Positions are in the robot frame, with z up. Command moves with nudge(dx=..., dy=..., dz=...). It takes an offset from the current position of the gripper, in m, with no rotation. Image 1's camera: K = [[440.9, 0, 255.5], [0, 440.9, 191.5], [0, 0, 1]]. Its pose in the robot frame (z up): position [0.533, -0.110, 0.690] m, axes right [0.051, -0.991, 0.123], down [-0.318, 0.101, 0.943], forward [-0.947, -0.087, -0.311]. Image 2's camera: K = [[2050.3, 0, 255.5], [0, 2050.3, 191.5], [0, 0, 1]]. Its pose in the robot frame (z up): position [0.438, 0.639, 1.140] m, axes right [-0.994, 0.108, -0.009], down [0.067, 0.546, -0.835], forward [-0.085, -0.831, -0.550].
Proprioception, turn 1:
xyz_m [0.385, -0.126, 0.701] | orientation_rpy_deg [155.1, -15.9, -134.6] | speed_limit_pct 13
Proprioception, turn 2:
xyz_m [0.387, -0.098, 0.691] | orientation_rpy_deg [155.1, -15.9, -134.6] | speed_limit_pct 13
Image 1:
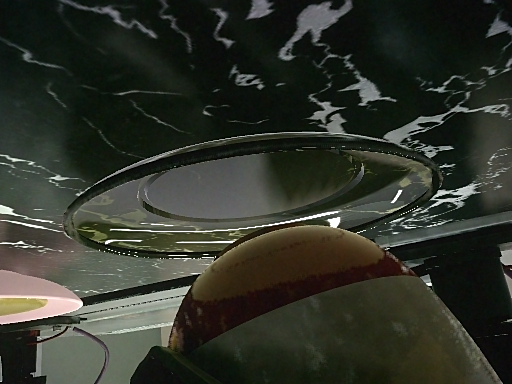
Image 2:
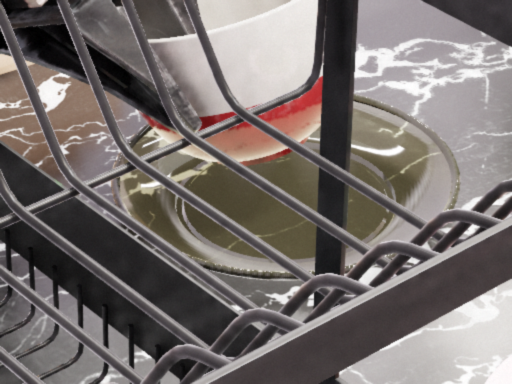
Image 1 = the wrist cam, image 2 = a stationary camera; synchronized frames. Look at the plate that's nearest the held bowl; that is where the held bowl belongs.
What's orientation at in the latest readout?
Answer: [155.1, -15.9, -134.6]

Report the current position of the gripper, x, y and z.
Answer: [0.387, -0.098, 0.691]
